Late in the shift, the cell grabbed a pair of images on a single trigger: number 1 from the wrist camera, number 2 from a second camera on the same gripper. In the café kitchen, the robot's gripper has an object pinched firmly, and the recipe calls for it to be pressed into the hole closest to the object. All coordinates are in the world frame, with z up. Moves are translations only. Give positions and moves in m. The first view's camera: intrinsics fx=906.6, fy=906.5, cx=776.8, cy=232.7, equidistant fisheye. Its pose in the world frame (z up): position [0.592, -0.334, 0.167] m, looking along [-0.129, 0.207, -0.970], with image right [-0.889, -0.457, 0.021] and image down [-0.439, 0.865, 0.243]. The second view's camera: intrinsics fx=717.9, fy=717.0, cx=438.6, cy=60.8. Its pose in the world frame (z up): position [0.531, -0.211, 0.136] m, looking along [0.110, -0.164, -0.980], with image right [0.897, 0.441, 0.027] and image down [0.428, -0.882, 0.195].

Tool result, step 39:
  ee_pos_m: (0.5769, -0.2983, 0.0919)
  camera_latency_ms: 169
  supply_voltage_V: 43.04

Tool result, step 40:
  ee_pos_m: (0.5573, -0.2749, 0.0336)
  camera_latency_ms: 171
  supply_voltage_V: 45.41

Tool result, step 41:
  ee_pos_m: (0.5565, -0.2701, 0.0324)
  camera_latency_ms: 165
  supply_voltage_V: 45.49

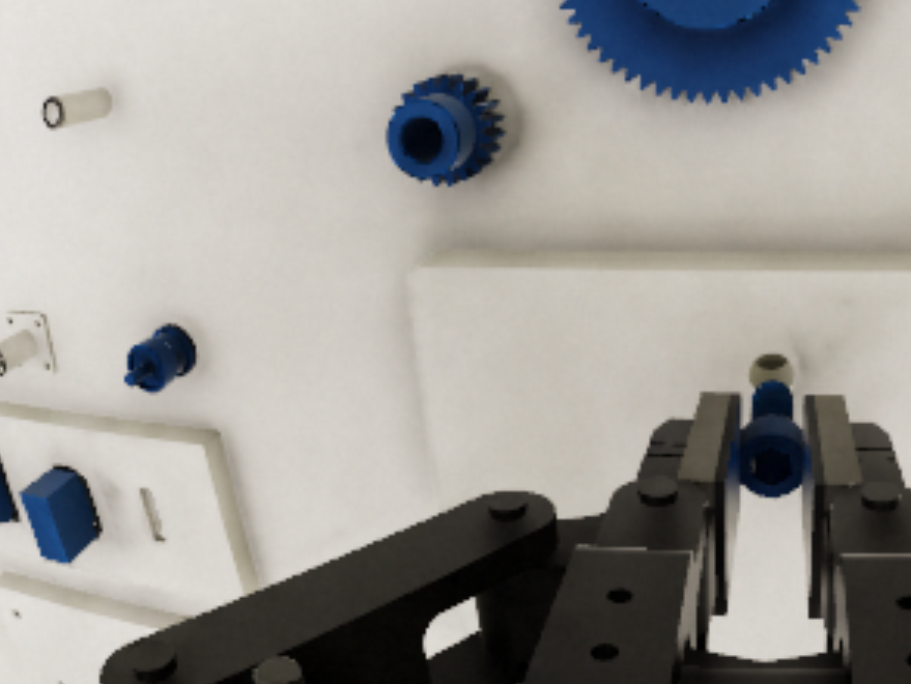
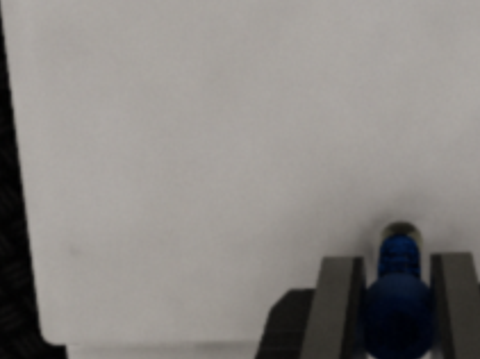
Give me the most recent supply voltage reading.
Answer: 45.49 V
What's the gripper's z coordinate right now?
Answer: 0.0324
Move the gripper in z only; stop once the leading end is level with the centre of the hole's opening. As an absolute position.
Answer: (0.5565, -0.2701, 0.0248)
